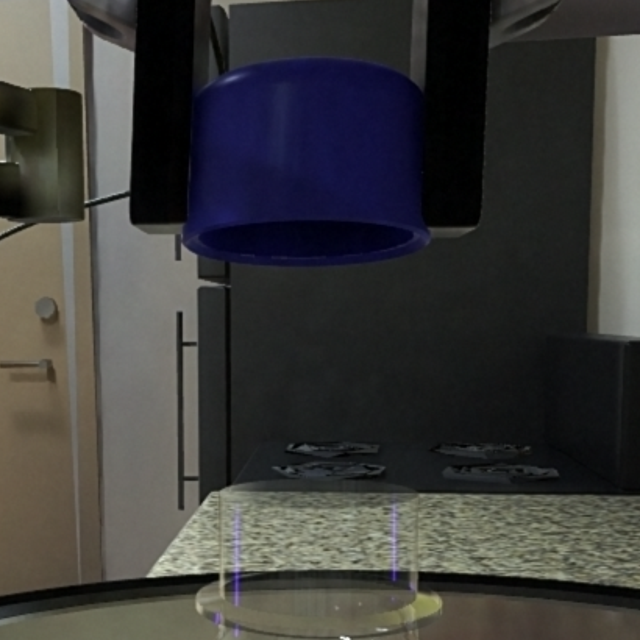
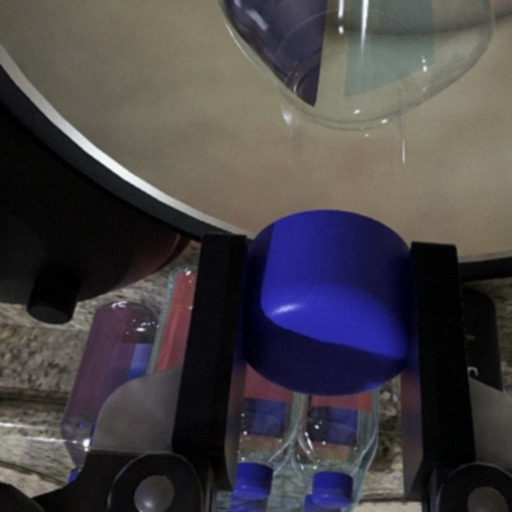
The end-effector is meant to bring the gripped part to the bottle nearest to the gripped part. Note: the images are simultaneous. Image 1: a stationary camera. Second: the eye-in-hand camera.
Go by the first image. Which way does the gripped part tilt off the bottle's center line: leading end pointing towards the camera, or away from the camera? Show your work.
If it were straight, the gripped part would be seen about 93° from end-on
It's seen about 101° from end-on
Its back end leans 101 - 93 = 8° away from the camera, so its leading end points towards the camera
Final answer: Towards
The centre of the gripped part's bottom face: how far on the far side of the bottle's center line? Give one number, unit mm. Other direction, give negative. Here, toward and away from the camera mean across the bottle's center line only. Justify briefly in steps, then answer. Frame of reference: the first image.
The first image: leading end at (304, 245), bottle at (317, 492)
The second image: leading end at (329, 268), bottle at (346, 151)
Let g be the gap along the axis, d the offset away from the first image's camera, and s the offset to the right in the first image
s ≈ -1.8 mm
In the first image it looks 31.4 mm out along the axis: 0.99 g + 0.15 d = 31.4
In the second image it looks 21.8 mm out along the axis: 0.73 g - 0.68 d + 0.01 s = 21.8
Solving: g = 31.5 mm, d = 1.7 mm
Final answer: 1.7
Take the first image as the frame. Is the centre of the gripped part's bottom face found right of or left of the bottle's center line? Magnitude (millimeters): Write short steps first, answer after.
Leading end at (304, 245), bottle at (317, 492)
Gap along the axis ≈ 31.5 mm
Pushed straight on, it lands at (303, 490)
Its miss has a component of 13.6 px left
Scale that way ≈ 7.77 px/mm
Offset = 13.6 / 7.77 = 1.8 mm
Final answer: 1.8 mm left
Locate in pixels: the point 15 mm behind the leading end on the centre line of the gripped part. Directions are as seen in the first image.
(306, 128)
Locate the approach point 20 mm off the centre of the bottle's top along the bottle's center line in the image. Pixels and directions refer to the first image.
(318, 336)
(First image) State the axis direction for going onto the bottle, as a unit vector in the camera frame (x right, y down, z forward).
[0.02, 0.99, 0.12]
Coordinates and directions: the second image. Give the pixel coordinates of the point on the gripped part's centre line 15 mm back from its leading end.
(325, 334)
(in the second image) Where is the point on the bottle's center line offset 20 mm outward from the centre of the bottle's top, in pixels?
(341, 225)
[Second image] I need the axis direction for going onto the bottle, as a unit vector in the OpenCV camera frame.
[0.07, -0.81, 0.58]
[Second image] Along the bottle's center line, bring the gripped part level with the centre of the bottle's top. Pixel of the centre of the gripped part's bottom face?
(339, 144)
